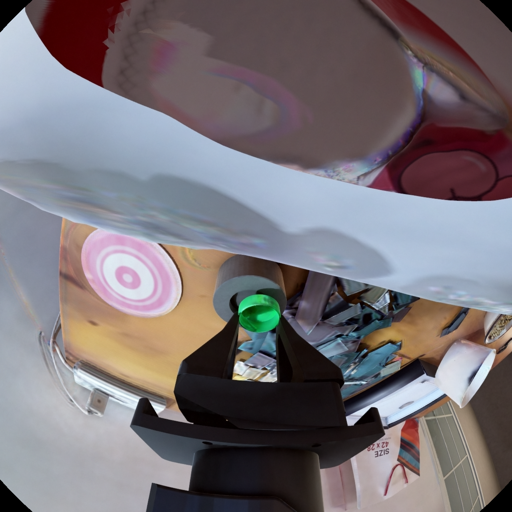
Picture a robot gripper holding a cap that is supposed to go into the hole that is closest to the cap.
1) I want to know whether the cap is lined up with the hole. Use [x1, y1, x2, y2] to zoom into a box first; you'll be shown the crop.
[210, 250, 310, 350]
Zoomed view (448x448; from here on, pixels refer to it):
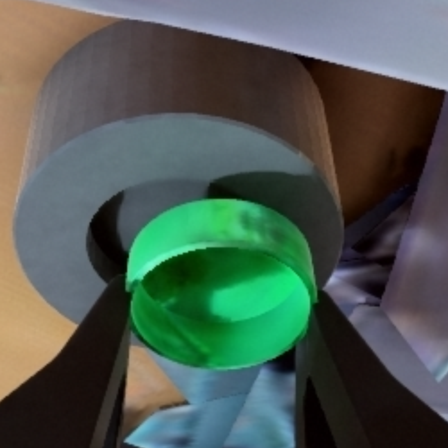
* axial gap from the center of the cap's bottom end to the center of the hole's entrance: 7 mm
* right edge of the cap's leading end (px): [310, 259]

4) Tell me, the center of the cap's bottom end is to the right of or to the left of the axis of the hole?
right

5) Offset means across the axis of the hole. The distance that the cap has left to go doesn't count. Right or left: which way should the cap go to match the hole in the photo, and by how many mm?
Left, 7 mm
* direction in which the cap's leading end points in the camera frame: [0.00, -0.53, 0.85]
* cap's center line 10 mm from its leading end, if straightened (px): [221, 306]
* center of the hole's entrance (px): [178, 247]

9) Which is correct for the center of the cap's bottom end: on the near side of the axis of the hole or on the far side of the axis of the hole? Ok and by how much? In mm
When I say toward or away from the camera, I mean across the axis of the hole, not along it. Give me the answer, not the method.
near side, 3 mm

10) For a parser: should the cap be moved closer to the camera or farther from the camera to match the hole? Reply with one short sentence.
It should be moved farther from the camera.
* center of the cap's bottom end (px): [219, 261]
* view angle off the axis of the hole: 45 degrees
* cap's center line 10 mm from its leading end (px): [220, 306]
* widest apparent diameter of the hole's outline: 185 px
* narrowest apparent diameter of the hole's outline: 130 px
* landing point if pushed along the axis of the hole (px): [218, 232]
